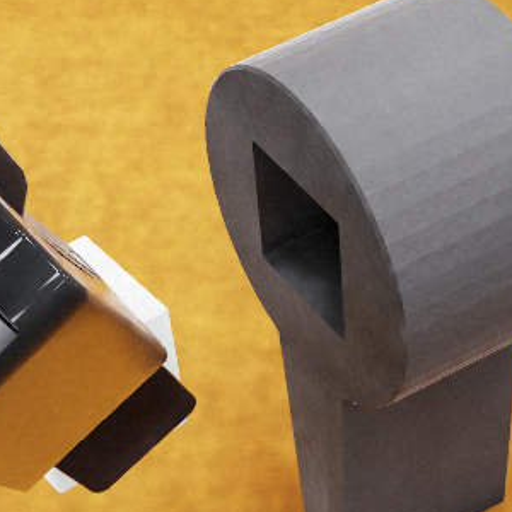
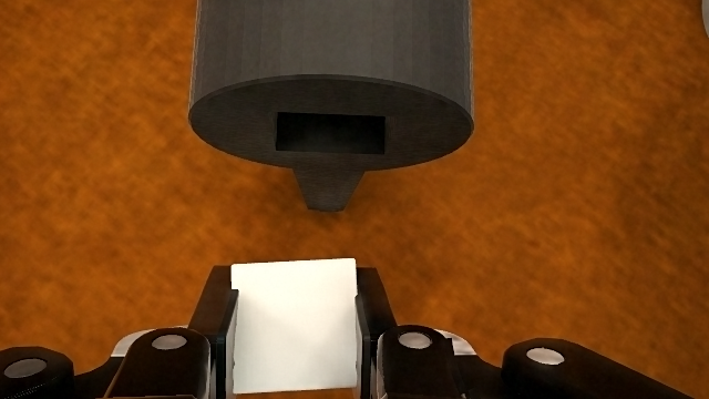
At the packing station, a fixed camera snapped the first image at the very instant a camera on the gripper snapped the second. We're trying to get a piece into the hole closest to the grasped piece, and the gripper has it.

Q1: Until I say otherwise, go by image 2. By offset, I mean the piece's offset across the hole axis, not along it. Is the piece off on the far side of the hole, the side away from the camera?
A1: Yes

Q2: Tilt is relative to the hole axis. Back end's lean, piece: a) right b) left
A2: a

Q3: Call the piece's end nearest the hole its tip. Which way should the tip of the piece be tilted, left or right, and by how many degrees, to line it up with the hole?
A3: Right, 4 degrees

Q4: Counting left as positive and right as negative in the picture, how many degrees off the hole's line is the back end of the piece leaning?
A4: -4°

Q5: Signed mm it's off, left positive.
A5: 6.2 mm

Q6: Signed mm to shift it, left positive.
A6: -6.2 mm

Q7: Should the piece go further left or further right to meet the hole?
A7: right
